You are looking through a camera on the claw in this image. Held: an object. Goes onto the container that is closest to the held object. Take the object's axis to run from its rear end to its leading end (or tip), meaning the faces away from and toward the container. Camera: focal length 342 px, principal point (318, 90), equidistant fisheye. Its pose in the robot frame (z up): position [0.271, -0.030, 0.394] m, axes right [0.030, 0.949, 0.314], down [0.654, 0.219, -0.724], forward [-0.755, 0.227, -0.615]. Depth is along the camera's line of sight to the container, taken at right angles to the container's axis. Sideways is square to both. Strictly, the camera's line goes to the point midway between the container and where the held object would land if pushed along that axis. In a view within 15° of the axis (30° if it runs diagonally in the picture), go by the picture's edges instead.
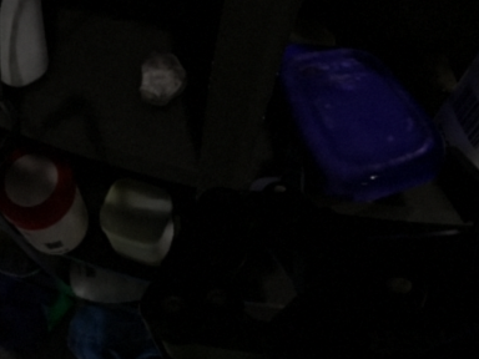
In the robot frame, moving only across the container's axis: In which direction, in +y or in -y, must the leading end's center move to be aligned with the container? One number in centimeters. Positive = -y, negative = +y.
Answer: -0.6
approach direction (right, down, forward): [-0.31, 0.72, 0.61]
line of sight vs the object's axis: 49°
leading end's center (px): (351, 113)
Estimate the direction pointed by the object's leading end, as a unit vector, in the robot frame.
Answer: [0.06, 0.28, -0.96]
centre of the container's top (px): (346, 95)
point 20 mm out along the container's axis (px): (358, 72)
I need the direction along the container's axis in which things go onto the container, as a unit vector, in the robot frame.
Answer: [0.00, 0.00, -1.00]
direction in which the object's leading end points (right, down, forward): [-0.03, 0.79, 0.61]
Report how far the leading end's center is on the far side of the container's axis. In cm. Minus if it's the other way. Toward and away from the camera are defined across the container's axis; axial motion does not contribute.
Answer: -3.1
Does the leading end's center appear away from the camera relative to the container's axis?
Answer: no
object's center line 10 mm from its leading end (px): (353, 99)
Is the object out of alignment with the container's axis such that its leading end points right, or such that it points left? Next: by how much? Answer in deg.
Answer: right, 16°
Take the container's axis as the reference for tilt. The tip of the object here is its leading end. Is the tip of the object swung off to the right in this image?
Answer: Yes.
